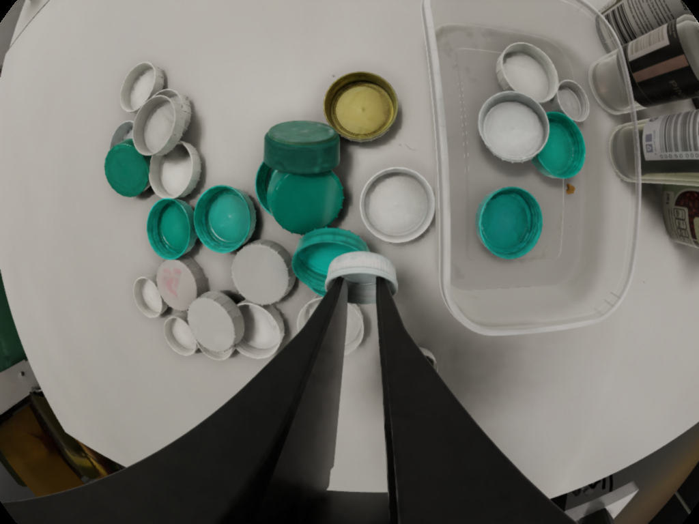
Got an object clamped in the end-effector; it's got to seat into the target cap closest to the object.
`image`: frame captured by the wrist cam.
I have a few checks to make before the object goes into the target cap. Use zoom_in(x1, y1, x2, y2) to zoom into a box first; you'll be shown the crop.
zoom_in(250, 50, 550, 350)
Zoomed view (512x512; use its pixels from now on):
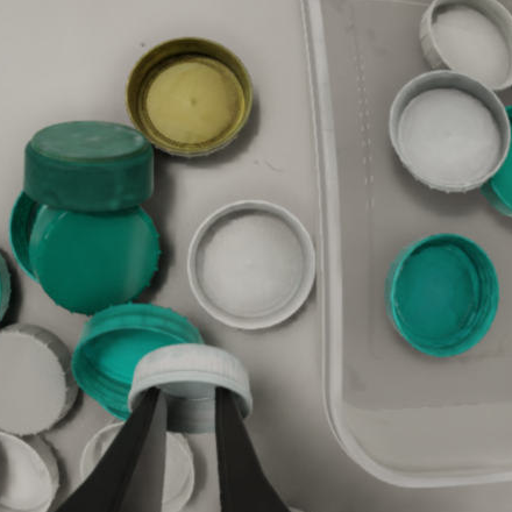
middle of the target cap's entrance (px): [138, 375]
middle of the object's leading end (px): [191, 371]
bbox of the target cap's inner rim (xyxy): [74, 330, 202, 412]
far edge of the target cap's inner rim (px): [136, 412]
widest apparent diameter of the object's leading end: 112 px
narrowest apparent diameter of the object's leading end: 57 px
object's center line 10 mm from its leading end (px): [189, 410]
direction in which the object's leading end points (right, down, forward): [0.05, -0.86, 0.51]
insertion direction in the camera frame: [0.07, -0.77, 0.64]
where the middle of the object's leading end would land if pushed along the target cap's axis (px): [194, 315]
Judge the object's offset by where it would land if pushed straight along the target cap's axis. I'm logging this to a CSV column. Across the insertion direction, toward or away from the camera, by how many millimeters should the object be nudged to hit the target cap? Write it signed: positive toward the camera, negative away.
-27.3
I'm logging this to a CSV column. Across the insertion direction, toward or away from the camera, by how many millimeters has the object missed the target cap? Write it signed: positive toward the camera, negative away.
27.3
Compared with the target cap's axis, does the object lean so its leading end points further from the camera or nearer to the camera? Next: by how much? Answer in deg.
nearer, 9°
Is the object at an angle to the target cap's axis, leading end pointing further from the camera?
no
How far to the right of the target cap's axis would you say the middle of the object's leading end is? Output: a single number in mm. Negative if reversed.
+13.7
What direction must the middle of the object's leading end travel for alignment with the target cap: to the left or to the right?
left
